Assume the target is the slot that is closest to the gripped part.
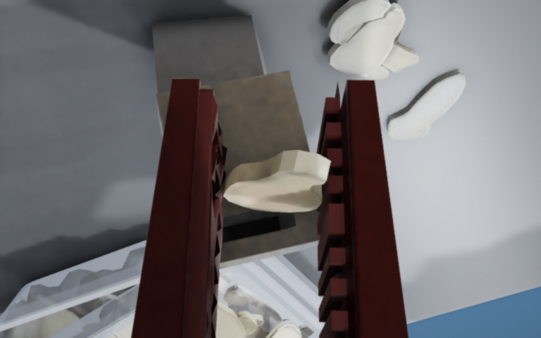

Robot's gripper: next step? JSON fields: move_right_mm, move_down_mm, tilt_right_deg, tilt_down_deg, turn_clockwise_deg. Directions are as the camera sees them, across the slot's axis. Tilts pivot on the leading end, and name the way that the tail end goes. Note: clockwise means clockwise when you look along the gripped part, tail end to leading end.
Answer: {"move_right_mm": 0.3, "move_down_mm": 0.3, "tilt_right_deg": 0, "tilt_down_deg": 0, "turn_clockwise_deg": -19}
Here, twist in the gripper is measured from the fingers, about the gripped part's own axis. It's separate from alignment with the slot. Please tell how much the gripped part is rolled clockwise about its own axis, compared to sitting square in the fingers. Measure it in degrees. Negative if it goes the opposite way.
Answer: 5
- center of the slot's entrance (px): [253, 223]
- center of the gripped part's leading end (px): [267, 204]
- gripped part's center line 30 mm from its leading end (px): [294, 168]
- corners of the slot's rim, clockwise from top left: [209, 220], [291, 202], [297, 226], [214, 244]
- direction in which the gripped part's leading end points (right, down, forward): [-0.12, 0.21, 0.97]
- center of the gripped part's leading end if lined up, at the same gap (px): [268, 205]
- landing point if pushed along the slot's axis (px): [252, 221]
